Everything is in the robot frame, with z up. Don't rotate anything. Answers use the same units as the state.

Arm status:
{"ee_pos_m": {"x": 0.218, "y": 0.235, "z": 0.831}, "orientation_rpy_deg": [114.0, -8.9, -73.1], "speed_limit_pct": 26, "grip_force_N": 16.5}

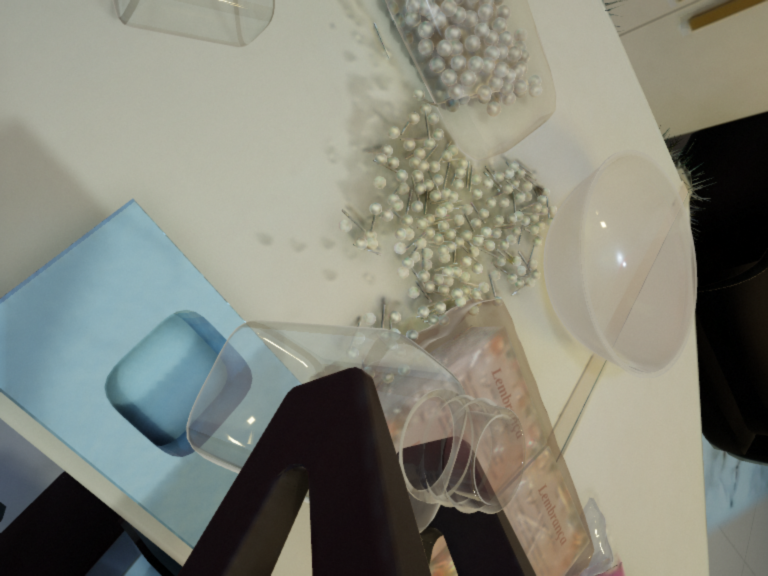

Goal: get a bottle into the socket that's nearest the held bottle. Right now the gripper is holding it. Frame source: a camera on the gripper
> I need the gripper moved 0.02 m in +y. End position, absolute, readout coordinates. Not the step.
{"x": 0.218, "y": 0.255, "z": 0.831}
